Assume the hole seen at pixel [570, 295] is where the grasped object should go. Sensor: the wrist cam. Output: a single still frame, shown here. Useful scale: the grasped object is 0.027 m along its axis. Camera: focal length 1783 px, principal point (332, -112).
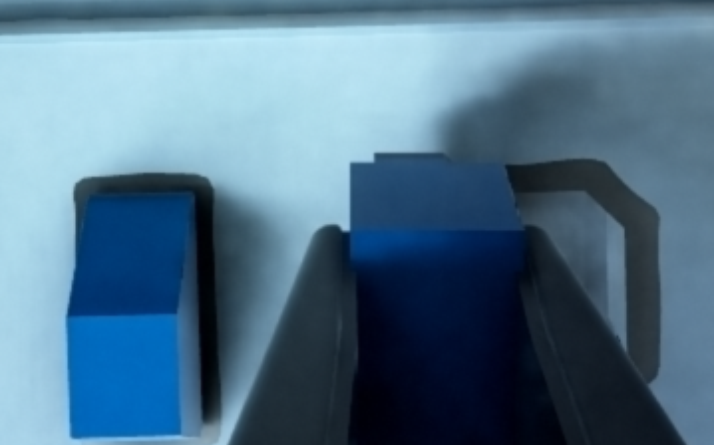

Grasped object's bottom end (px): (420, 249)
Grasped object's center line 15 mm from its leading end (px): (428, 316)
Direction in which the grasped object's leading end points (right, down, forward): [0.01, -0.13, 0.99]
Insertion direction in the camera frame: [0.00, -0.06, 1.00]
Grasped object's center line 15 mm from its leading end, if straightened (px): (430, 302)
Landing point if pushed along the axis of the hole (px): (415, 224)
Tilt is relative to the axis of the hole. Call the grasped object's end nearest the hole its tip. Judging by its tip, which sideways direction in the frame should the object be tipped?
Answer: Left
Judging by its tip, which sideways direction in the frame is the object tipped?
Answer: Right
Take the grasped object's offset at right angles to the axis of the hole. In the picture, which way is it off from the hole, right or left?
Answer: left
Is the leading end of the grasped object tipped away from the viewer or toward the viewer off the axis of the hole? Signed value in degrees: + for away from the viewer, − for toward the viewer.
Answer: -4
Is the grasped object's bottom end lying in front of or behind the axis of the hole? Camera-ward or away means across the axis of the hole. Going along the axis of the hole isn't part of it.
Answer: In front
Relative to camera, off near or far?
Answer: Near
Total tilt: 4°
